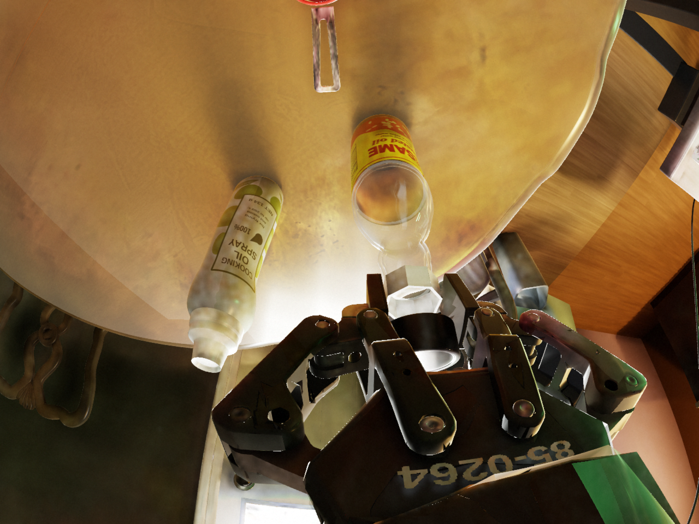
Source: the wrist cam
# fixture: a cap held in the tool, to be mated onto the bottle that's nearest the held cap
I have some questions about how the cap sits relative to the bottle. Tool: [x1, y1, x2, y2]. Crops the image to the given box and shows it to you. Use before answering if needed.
[320, 230, 460, 370]
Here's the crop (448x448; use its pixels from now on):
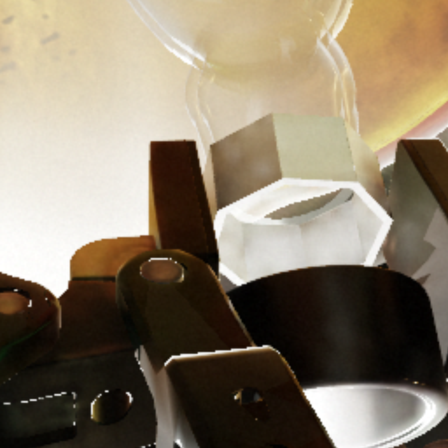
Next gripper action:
Tilt the cap's back end 9° toward the viewer, pivoting on its leading end. Move the cap 3.5 mm away from the viewer. Then push it straight on.
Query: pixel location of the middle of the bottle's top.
(298,239)
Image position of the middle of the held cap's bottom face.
(310,318)
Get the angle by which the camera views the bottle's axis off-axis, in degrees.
52
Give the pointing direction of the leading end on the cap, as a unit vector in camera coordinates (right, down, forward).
[-0.02, -0.80, 0.59]
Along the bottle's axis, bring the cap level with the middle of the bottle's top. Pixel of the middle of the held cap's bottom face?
(295,225)
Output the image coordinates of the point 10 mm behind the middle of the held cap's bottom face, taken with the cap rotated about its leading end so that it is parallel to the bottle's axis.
(319,376)
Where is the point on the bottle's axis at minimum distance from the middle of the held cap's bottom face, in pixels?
(313,331)
